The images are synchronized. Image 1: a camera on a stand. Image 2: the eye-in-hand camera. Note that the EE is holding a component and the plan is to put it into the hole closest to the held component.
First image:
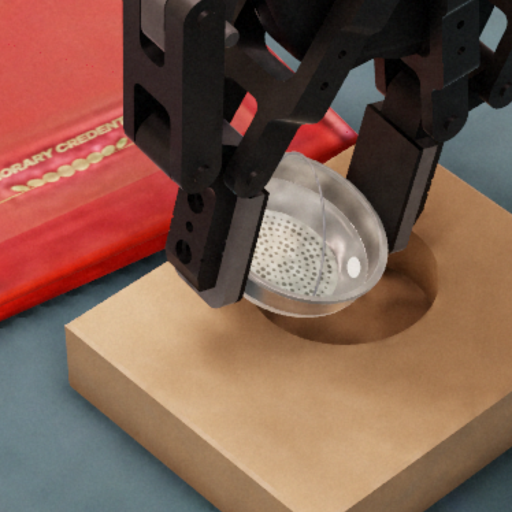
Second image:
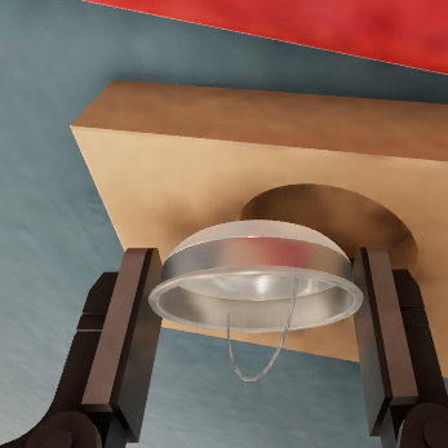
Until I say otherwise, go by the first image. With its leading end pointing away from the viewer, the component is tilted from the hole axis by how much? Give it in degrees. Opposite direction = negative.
+4

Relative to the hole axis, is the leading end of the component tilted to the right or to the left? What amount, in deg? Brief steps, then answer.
Leading end at (277, 260)
30 mm back along its center line: (318, 188)
If it were straight, that would be at (277, 176)
The difference has a component of 41.6 px to the right
At about 3.87 px/mm, that's 41.6 / 3.87 = 10.7 mm
Its back end leans asin(10.7 / 30) = 21° that way, so its leading end points to the left
=> 21 degrees left

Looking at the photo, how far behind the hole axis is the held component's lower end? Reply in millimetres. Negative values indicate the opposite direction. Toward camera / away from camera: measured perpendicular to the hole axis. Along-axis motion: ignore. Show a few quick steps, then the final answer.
The first image: leading end at (277, 260), hole at (343, 275)
The second image: leading end at (258, 248), hole at (323, 251)
Let g be the gap along the axis, d the offset away from the first image's camera, and s the offset to the right in the first image
s ≈ -17.7 mm
In the first image it looks 3.7 mm out along the axis: 0.72 g + 0.7 d + 0.01 s = 3.7
In the second image it looks 2.9 mm out along the axis: 0.79 g - 0.5 d + 0.35 s = 2.9
Solving: g = 9.1 mm, d = -3.8 mm
=> -3.8
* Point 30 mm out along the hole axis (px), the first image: (345, 193)
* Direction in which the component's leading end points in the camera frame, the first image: [-0.38, 0.61, 0.69]
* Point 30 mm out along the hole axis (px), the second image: (301, 353)
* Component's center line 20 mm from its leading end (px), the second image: (257, 328)
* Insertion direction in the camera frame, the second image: [0.21, -0.62, 0.76]
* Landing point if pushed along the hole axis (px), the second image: (267, 221)
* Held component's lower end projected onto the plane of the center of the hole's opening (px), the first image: (277, 284)
